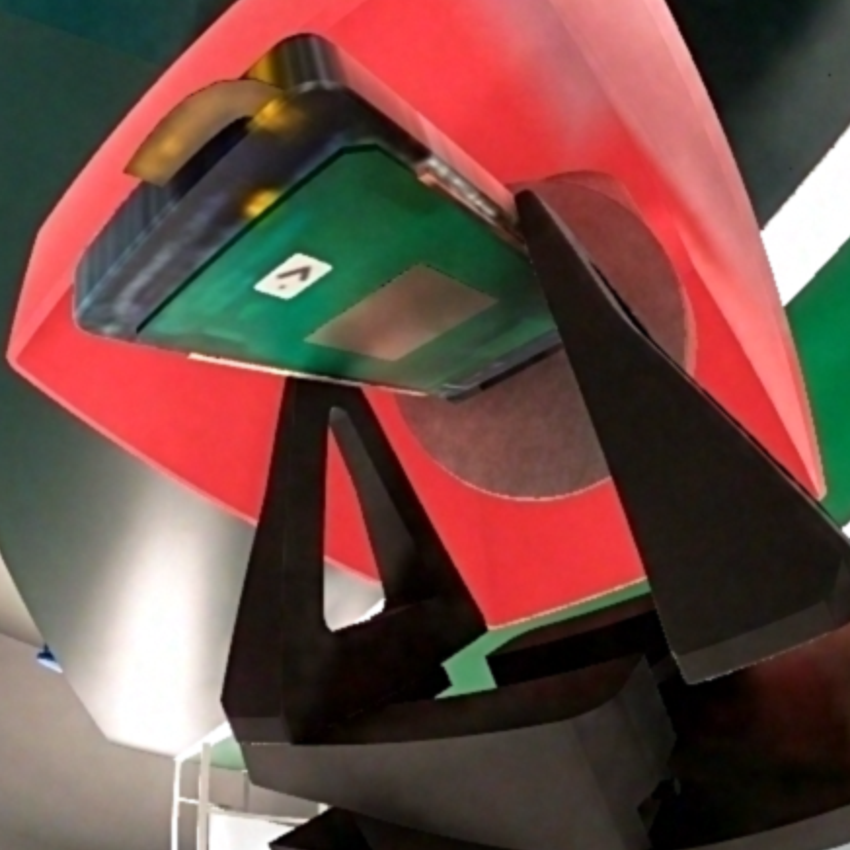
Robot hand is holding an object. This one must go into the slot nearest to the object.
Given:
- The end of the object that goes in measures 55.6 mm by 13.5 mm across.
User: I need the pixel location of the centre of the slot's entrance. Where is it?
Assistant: (521, 337)
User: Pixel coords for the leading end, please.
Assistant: (524, 340)
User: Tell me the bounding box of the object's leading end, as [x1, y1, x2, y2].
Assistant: [446, 283, 614, 395]
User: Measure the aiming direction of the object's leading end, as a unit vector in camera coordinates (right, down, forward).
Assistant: [0.45, 0.19, 0.87]
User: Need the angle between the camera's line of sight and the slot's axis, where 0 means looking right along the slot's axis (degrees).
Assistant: 21°
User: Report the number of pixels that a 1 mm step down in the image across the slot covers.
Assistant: 3.5
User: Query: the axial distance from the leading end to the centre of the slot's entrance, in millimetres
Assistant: 6 mm
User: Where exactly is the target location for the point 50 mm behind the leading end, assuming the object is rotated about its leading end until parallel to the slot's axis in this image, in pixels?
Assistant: (434, 321)
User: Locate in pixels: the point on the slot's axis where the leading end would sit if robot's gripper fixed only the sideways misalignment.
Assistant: (514, 335)
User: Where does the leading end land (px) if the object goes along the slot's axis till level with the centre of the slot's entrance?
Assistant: (531, 341)
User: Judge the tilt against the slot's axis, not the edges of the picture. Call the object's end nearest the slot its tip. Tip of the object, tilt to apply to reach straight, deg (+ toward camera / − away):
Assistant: -4°
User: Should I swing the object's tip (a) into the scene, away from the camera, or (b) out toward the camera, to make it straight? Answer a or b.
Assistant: a
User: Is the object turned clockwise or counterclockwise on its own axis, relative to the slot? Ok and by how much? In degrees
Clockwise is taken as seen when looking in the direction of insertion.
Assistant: Clockwise, 1°
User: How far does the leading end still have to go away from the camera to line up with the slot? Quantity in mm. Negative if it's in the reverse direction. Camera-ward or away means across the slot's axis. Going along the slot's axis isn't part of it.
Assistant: 3
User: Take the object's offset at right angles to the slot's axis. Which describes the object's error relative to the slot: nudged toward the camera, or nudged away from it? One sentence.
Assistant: It's nudged toward the camera.
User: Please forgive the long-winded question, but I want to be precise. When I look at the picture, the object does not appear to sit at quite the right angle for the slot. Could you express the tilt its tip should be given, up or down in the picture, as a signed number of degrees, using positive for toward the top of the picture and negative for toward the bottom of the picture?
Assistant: +4°
